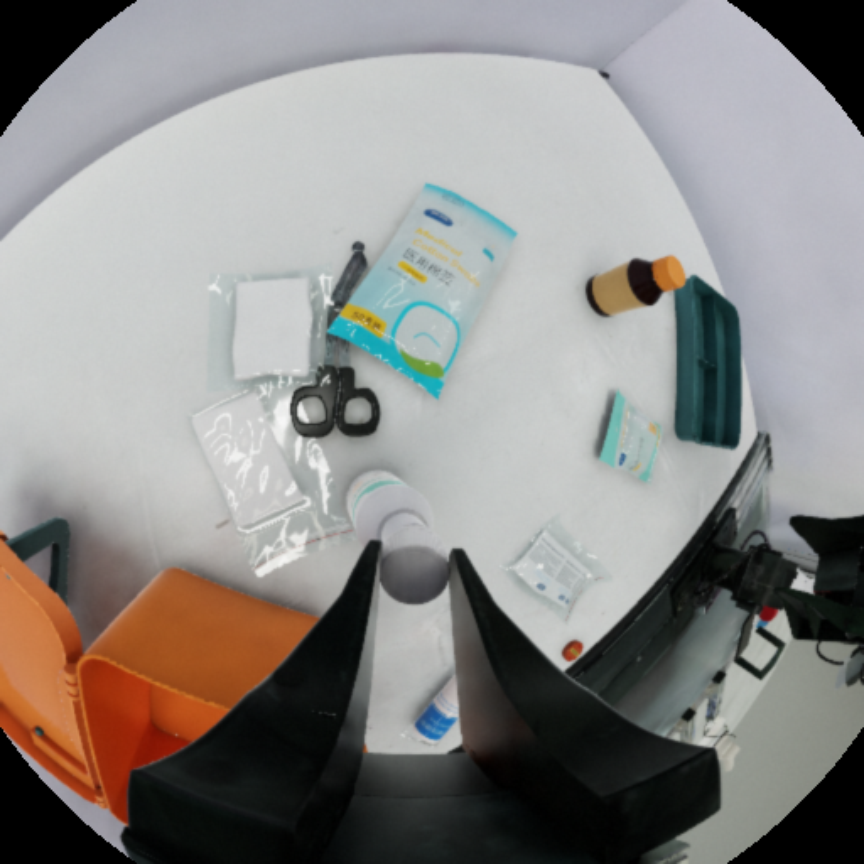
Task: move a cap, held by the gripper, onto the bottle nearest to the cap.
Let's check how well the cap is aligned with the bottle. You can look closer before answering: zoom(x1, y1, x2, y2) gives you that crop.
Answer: zoom(320, 440, 490, 610)
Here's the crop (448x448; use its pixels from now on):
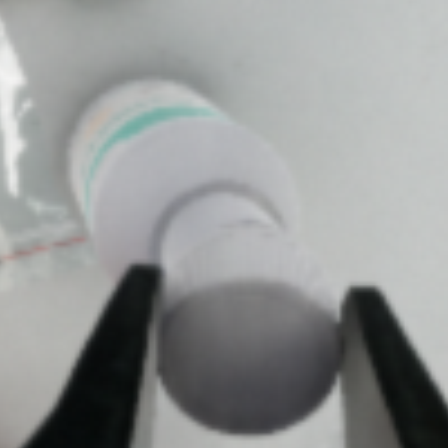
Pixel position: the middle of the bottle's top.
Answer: [244, 281]
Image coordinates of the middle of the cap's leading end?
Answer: [246, 305]
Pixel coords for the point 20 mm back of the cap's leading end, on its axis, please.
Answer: [249, 360]
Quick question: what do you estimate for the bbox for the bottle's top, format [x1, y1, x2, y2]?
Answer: [181, 220, 305, 339]
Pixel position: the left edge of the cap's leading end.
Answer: [160, 305]
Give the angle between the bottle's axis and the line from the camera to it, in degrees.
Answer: 26 deg
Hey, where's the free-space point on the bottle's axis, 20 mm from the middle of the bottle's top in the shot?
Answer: [278, 323]
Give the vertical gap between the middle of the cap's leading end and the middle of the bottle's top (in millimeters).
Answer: 14.9 mm
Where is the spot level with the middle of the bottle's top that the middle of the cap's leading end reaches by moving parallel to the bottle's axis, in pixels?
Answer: [223, 275]
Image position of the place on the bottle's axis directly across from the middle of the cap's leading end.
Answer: [269, 311]
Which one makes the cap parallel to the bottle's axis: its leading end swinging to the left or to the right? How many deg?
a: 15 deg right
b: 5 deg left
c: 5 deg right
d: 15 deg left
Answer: d
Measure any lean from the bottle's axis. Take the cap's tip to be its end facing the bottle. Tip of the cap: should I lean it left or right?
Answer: Left.
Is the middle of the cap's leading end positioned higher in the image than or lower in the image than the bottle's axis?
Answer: Higher
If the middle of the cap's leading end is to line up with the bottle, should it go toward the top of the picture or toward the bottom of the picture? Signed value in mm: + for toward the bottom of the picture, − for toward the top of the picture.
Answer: 1.6
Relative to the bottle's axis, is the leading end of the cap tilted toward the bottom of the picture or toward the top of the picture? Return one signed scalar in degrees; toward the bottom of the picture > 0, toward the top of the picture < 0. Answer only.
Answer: -1
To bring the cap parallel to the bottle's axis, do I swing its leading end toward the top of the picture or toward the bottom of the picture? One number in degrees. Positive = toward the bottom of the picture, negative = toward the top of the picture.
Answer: 1
